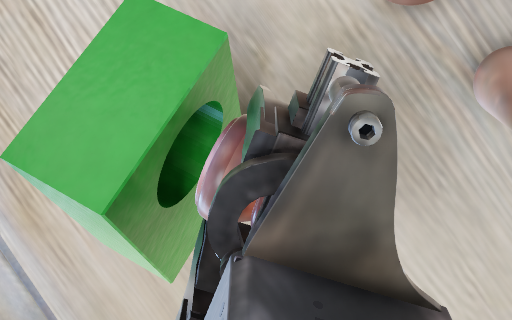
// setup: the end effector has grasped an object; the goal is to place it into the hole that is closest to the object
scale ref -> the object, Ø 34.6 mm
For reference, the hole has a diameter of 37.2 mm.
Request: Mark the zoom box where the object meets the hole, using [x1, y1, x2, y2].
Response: [80, 50, 310, 280]
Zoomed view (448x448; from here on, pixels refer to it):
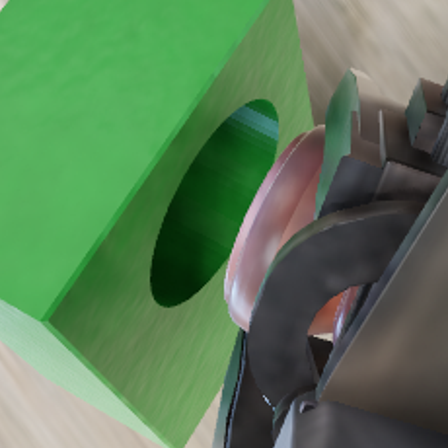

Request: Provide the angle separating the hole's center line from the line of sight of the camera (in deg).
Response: 70 degrees

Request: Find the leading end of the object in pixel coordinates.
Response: (269, 217)

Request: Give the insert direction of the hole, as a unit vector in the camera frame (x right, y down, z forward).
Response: [-0.87, -0.44, 0.24]

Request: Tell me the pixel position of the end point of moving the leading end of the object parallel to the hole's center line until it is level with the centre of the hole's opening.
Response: (213, 188)

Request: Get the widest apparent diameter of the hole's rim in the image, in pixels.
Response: 231 px

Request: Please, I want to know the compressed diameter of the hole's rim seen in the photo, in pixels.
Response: 80 px

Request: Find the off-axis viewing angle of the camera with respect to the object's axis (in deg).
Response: 77 degrees

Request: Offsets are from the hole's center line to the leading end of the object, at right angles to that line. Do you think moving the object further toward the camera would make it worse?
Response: Yes

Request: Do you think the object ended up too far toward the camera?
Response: Yes

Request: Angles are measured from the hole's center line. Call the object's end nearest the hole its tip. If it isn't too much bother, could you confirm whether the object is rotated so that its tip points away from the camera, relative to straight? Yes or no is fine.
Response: No

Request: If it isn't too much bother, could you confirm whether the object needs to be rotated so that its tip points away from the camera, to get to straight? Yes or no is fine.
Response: Yes

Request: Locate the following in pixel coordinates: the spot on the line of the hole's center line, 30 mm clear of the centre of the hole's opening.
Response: (380, 288)

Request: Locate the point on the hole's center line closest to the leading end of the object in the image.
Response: (272, 232)

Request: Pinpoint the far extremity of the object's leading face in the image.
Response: (286, 226)

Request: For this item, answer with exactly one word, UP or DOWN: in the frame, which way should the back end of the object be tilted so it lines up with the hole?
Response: DOWN

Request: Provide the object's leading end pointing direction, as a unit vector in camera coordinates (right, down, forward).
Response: [-0.89, -0.42, 0.16]

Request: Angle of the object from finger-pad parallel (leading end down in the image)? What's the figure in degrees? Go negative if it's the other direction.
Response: +1

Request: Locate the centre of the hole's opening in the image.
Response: (218, 204)
